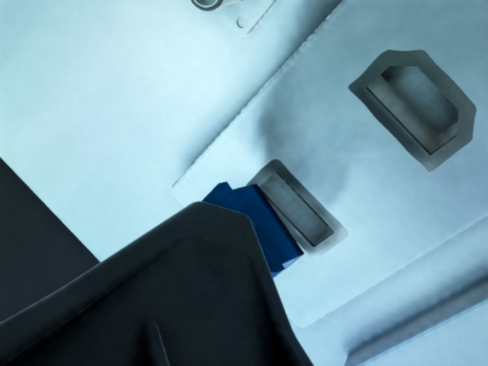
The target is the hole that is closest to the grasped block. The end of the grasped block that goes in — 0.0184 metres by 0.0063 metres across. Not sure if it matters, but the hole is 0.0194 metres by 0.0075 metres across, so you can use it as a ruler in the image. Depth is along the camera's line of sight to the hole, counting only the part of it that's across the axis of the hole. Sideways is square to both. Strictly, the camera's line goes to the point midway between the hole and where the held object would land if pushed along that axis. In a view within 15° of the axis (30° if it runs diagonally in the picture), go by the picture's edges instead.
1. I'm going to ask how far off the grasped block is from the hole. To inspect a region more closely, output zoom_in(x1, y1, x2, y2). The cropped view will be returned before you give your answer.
zoom_in(200, 130, 400, 330)
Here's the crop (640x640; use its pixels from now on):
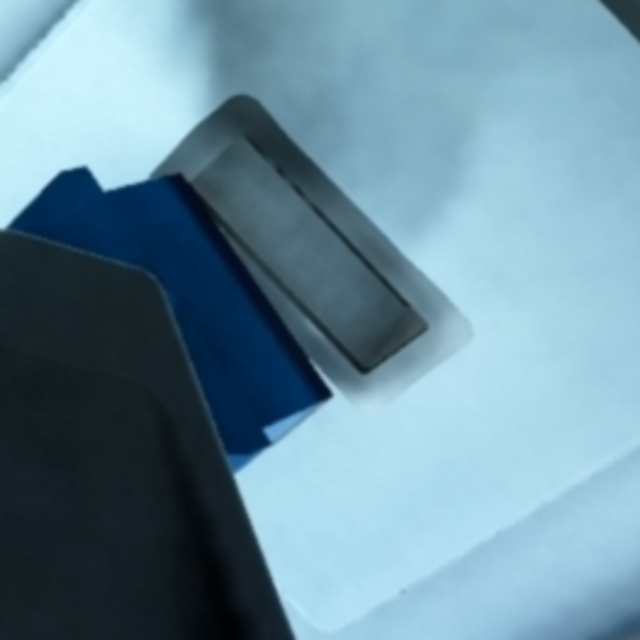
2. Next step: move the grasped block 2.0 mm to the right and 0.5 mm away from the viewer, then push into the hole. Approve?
Not yet. Swing the grasped block's back end 19° to the right and 3° away from the viewer, pivoting on its leading end. Turn it 3° clockwise, as seen from its back end. Then make that move, and guide it straight in.
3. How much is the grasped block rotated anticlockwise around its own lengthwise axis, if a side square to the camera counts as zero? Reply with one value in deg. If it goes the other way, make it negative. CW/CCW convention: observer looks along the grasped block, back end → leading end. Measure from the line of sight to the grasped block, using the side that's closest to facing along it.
+18
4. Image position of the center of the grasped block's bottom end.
(227, 306)
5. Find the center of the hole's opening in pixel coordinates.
(305, 256)
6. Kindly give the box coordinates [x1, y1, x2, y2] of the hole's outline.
[182, 129, 432, 378]
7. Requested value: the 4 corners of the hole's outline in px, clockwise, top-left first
(182, 187), (245, 129), (432, 327), (362, 378)
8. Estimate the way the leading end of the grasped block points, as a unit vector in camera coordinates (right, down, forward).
[0.63, -0.15, 0.76]
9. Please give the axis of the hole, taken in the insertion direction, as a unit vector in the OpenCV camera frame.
[0.42, -0.41, 0.81]
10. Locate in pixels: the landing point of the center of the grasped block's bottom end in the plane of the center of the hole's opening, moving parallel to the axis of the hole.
(287, 233)
